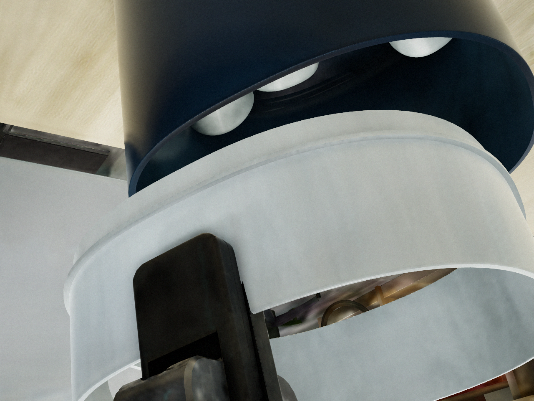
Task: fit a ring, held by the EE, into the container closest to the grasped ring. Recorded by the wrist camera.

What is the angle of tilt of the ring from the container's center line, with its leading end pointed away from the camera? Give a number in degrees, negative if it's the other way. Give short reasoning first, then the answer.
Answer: Leading end at [299, 259]
30 mm back along its center line: [321, 348]
If it were straight, that would be at [322, 351]
The difference has a component of 2.3 px towards the camera
At about 0.74 px/mm, that's 2.3 / 0.74 = 3.1 mm
Its rear end leans asin(3.1 / 30) = 6° that way, so its leading end points away from the camera
=> 6

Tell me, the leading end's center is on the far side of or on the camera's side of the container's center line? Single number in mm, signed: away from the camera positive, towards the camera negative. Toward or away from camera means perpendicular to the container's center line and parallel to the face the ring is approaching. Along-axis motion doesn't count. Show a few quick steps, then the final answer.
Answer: Leading end at [299, 259], container at [340, 182]
Gap along the axis ≈ 25.9 mm
Pushed straight in, it lands at [282, 189]
Its miss has a component of 8.6 px towards the camera
Scale that way ≈ 1.33 px/mm
Offset = 8.6 / 1.33 = 6.5 mm
=> -6.5

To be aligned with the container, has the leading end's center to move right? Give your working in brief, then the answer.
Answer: Leading end at [299, 259], container at [340, 182]
Gap along the axis ≈ 25.9 mm
Pushed straight in, it lands at [282, 189]
Its miss has a component of 57.2 px left
Scale that way ≈ 2.9 px/mm
Offset = 57.2 / 2.9 = 19.7 mm
=> yes

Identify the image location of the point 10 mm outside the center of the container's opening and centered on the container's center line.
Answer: [347, 208]

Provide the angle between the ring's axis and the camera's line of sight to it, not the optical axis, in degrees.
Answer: 63°

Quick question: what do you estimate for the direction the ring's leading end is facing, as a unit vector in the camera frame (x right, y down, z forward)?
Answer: [-0.18, -0.82, 0.54]

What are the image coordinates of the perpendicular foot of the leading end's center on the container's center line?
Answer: [360, 250]
